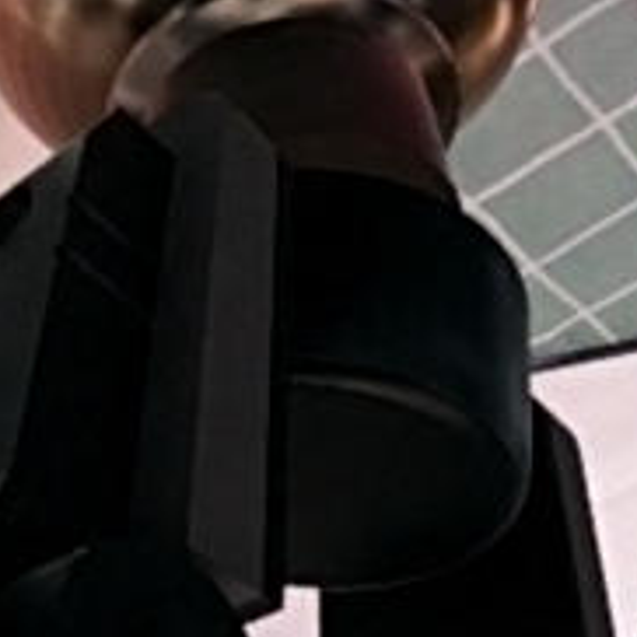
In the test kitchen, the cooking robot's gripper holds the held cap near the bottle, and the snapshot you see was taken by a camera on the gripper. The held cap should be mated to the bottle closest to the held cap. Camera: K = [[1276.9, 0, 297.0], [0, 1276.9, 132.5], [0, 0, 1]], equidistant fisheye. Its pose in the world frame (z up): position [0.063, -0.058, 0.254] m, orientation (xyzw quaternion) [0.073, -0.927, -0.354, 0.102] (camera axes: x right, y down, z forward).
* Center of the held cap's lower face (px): (326, 312)
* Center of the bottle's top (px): (310, 250)
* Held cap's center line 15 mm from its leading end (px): (308, 478)
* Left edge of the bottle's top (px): (154, 281)
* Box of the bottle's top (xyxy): [152, 133, 464, 348]
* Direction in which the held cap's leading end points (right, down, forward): [0.10, -0.67, 0.74]
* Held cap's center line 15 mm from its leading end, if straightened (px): (360, 479)
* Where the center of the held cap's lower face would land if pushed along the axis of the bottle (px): (314, 252)
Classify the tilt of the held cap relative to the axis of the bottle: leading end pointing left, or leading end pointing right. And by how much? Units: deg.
Right, 13°
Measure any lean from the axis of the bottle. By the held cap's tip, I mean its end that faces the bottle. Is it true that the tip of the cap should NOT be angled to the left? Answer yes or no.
no
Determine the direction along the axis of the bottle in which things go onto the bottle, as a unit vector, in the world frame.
[0.00, 0.00, -1.00]
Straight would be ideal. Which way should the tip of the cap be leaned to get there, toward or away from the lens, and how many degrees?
Toward the lens, 3°
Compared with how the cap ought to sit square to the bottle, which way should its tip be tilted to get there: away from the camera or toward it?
Toward it
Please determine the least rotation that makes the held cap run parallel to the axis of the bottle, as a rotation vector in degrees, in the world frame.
[2, -13, 0]
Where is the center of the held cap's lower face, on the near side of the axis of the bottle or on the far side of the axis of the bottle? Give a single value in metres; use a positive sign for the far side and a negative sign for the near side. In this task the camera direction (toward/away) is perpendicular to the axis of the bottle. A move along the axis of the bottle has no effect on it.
0.0002
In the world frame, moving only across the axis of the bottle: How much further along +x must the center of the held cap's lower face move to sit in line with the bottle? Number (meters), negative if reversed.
0.0004
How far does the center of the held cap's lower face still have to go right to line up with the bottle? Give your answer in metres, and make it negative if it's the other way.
-0.0003
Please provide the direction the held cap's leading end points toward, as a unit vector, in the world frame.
[-0.23, -0.04, -0.97]
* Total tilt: 14°
